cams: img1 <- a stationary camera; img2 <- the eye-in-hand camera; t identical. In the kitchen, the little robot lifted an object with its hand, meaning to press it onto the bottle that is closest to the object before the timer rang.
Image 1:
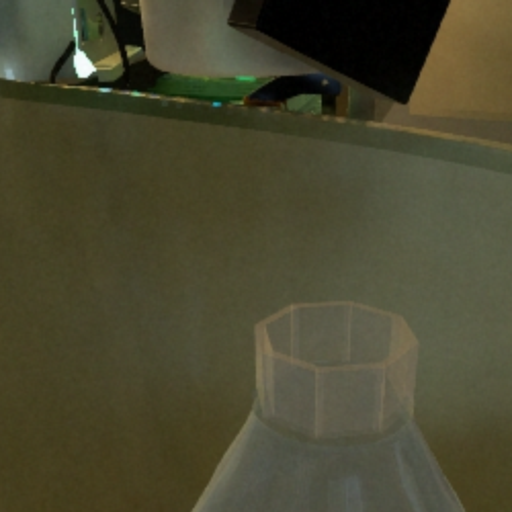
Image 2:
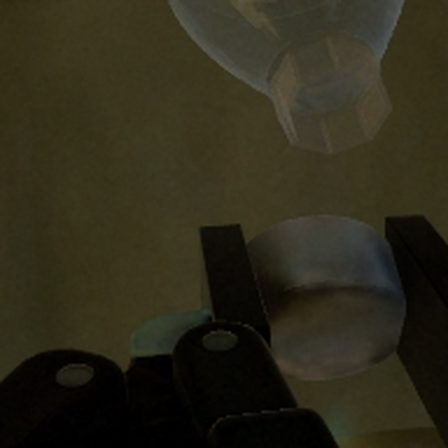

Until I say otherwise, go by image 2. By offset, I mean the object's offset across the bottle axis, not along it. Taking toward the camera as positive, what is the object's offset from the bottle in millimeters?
-2 mm

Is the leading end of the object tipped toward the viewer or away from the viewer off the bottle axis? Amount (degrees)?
Toward, 1°

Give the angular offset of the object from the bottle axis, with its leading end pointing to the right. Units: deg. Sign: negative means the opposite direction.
2

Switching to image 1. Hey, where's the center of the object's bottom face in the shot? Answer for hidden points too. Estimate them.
(262, 61)

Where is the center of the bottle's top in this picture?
(334, 333)

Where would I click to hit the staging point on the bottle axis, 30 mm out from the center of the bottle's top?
(342, 106)

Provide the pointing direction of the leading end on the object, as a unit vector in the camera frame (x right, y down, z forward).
[0.03, 0.86, 0.51]

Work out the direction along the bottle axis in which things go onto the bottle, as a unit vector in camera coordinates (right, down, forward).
[-0.01, 0.85, 0.52]

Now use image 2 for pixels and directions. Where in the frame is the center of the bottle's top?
(334, 112)

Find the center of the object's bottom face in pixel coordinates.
(311, 265)

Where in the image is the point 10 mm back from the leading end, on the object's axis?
(321, 314)

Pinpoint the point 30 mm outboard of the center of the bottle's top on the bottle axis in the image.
(371, 225)

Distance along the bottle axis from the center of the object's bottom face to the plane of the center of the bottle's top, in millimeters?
34 mm

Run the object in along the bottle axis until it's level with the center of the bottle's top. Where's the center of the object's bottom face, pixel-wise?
(278, 134)

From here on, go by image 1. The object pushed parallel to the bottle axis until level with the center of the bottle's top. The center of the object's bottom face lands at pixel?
(265, 312)

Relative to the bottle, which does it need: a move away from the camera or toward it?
toward

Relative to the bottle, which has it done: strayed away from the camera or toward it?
away
